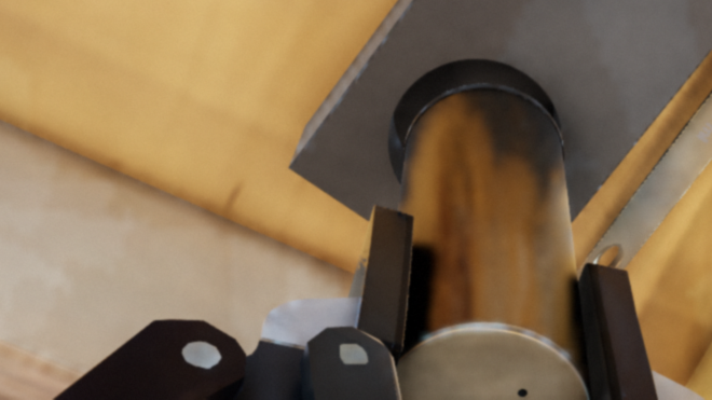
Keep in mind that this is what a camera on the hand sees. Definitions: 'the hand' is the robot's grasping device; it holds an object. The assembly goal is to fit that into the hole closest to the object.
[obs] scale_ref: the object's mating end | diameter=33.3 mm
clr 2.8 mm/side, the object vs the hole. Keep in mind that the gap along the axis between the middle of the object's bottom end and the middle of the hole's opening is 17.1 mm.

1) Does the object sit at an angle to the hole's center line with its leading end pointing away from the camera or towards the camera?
towards

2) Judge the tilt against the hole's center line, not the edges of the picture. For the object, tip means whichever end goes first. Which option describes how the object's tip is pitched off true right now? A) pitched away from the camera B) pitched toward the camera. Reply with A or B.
B

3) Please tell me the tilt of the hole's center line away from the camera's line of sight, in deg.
18°

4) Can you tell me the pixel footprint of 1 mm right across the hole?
4.5

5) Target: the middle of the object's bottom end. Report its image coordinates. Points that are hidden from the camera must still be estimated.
(483, 154)

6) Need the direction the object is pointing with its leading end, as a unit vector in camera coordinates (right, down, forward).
[-0.02, -0.43, 0.90]

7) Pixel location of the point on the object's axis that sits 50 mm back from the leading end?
(486, 296)

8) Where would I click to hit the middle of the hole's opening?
(475, 143)

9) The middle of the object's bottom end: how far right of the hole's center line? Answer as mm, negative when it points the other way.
+1.7

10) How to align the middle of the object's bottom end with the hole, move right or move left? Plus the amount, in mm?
left, 1.7 mm

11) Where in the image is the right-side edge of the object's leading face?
(563, 150)

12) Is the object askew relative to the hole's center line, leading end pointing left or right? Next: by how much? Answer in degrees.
right, 1°

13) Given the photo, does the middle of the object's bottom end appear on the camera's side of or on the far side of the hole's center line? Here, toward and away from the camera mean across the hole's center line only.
camera's side

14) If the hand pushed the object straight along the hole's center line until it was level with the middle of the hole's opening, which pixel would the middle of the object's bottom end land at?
(482, 129)
